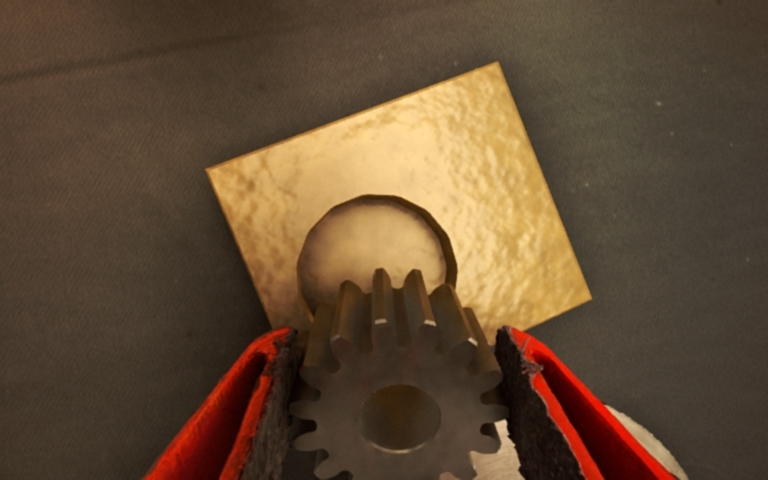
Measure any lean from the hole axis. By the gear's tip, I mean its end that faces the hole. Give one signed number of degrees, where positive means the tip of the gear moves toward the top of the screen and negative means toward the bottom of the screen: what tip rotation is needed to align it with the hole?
-19
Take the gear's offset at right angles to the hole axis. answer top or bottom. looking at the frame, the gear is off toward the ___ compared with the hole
bottom
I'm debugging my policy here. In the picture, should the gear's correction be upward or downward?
Upward
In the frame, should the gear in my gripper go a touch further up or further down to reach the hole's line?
up
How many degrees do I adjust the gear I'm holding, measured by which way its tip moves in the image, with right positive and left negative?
-6°
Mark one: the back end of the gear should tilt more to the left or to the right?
right
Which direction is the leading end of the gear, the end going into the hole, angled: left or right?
right
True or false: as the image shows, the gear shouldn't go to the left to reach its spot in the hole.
False
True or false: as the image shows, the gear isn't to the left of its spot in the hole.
True
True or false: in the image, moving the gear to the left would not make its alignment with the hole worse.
True
